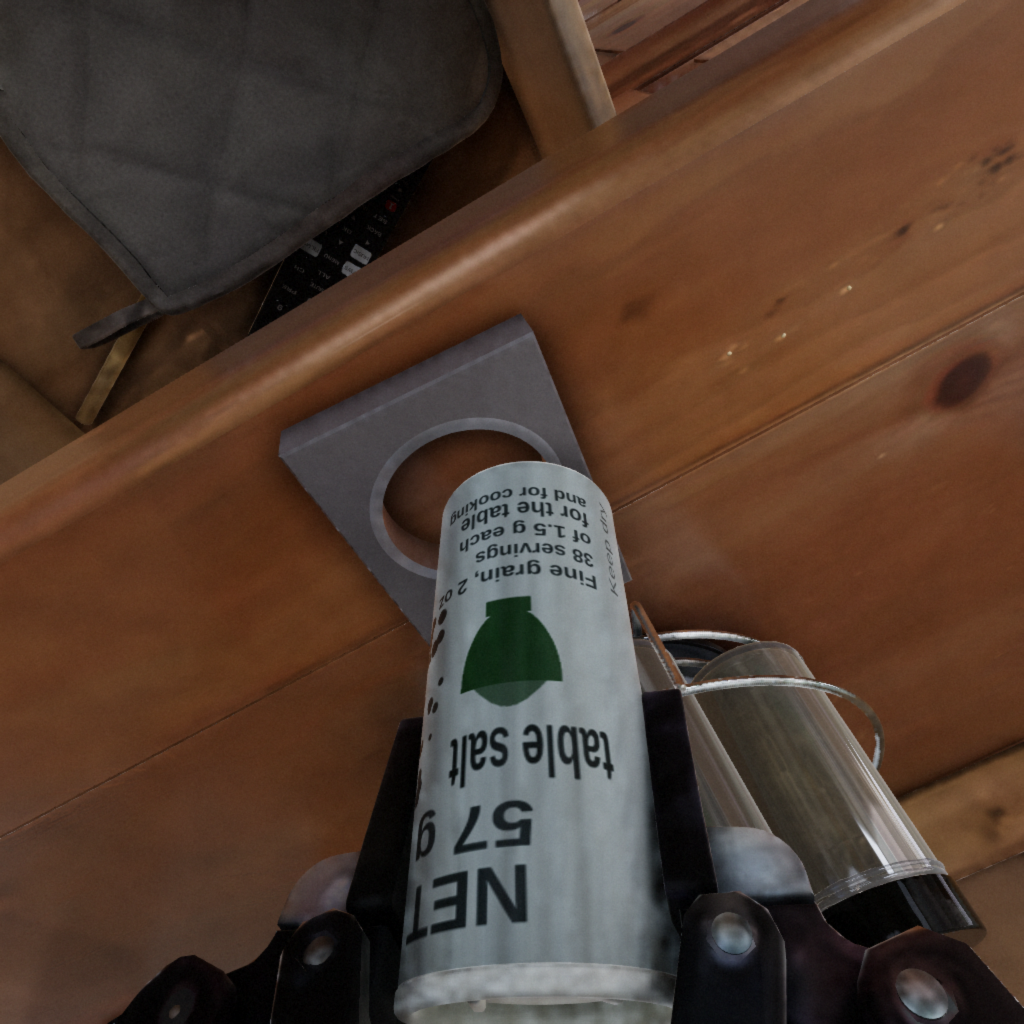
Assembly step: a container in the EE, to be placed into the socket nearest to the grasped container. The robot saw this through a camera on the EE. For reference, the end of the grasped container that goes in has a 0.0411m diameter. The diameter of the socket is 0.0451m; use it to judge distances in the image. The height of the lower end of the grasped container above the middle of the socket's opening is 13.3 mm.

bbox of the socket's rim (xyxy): [382, 429, 554, 572]
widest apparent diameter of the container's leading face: 168 px
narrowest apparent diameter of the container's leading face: 116 px
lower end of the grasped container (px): [527, 521]
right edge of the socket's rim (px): [552, 477]
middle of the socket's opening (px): [471, 506]
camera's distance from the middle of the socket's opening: 16.7 cm
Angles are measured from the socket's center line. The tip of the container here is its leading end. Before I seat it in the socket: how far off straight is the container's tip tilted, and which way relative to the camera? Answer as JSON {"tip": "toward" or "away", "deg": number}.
{"tip": "toward", "deg": 5}
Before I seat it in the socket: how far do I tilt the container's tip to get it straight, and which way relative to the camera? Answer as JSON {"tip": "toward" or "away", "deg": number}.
{"tip": "away", "deg": 5}
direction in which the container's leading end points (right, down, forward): [0.00, -0.71, 0.70]
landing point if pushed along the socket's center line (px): [514, 491]
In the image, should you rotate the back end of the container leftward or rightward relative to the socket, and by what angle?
Rightward, 15°
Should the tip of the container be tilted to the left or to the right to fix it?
The tip should be tilted to the left.
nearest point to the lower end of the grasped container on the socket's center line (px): [480, 537]
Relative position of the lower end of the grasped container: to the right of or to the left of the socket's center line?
right
